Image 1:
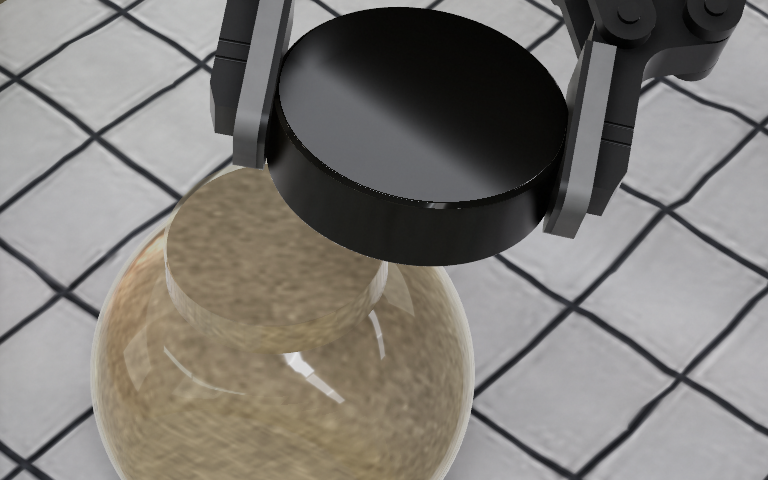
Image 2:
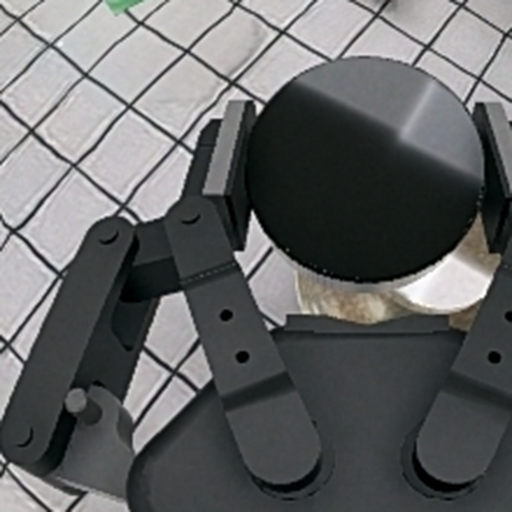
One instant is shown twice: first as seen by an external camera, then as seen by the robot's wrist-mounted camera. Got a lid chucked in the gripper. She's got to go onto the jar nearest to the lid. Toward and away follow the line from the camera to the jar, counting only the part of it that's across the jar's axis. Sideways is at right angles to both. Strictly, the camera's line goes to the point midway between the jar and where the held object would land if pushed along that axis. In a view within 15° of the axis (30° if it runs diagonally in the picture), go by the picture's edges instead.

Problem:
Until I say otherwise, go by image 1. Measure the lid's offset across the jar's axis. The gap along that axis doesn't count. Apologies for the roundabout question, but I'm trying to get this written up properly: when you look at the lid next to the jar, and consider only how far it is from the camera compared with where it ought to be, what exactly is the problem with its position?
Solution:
It's too close to the camera

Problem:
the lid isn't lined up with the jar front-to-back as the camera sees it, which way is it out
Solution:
forward, toward the camera

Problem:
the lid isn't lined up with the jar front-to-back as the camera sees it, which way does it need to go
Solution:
back, away from the camera

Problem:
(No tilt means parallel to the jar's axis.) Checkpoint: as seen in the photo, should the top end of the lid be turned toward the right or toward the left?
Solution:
left

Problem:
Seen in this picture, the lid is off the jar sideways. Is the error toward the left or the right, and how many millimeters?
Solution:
Toward the right, 30.8 mm

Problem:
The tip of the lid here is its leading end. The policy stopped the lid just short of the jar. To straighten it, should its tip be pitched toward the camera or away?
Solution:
Its tip should be pitched away from the camera.

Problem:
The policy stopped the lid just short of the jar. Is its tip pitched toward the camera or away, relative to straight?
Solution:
Its tip is pitched toward the camera.

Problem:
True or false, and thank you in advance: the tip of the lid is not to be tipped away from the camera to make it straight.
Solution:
False
